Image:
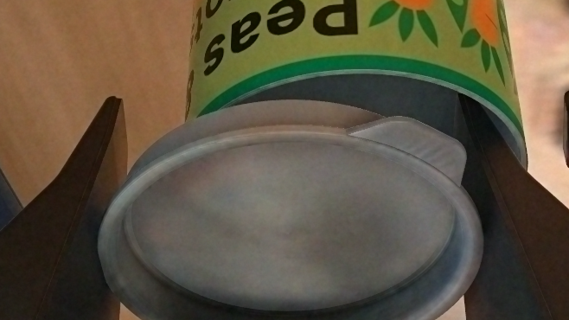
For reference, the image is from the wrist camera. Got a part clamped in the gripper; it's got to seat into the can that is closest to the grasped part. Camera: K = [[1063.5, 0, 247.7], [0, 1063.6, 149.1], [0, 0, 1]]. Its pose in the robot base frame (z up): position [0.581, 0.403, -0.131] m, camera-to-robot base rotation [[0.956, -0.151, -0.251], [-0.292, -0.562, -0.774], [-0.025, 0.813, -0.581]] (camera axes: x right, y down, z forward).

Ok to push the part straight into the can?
No. Tilt the part's back end 6° farther from the camera, pivoting on its leading end. Move the part 12 mm right and 5 mm farther from the camera. Then slide it straight in.

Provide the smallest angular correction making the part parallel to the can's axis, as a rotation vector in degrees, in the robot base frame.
[5, -3, 0]

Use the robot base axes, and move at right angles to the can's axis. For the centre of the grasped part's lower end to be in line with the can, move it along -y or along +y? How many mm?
-y, 8 mm

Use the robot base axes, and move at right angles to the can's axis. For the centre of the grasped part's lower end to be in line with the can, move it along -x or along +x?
+x
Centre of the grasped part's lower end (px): (288, 216)
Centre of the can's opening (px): (352, 179)
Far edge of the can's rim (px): (350, 261)
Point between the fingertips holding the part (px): (294, 121)
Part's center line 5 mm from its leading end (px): (289, 239)
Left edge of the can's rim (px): (187, 182)
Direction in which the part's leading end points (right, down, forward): [0.01, -0.75, 0.66]
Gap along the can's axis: 11 mm
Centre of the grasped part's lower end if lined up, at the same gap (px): (354, 230)
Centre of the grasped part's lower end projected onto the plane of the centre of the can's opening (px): (288, 165)
